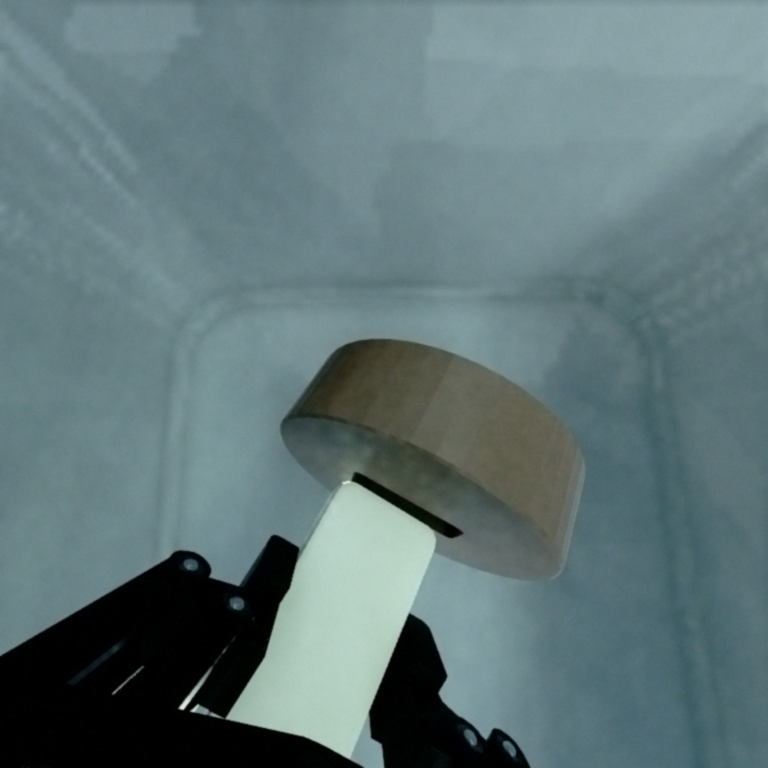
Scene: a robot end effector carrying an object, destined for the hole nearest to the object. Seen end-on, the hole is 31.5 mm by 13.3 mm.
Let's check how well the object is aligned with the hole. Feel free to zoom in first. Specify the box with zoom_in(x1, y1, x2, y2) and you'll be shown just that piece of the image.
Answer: zoom_in(130, 378, 520, 768)
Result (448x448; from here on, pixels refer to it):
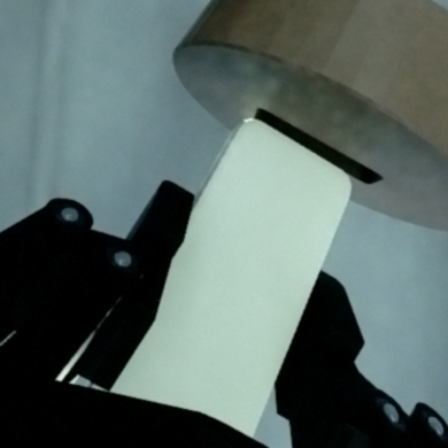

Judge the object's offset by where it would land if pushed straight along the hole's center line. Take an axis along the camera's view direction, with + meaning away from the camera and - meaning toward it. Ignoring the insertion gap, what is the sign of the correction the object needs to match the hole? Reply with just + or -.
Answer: -

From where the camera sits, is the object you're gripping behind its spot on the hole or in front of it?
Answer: Behind

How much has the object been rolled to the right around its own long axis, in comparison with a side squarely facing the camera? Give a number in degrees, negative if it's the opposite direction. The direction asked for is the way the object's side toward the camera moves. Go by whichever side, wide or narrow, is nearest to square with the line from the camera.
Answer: +12

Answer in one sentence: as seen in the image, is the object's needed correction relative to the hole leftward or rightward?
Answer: Its needed correction is rightward.

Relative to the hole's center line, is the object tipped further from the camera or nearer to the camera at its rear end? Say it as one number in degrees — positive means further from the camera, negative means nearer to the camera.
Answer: +1

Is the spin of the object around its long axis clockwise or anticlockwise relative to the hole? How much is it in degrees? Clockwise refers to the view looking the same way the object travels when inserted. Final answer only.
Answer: Clockwise, 8°

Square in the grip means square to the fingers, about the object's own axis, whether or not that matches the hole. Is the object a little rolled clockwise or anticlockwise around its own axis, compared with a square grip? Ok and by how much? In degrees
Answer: Anticlockwise, 3°

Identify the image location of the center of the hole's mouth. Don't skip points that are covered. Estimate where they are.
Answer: x=314, y=147

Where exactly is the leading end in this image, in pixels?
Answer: x=296, y=147

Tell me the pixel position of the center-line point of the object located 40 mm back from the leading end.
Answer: x=205, y=332

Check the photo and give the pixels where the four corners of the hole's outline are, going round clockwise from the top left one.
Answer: x=257, y=105, x=386, y=178, x=367, y=185, x=253, y=120

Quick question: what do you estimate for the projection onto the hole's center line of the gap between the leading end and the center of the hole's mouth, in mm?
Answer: 0.8 mm

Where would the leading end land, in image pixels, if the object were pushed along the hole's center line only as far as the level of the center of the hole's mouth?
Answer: x=298, y=144

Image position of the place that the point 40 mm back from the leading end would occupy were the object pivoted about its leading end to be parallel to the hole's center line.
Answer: x=204, y=332
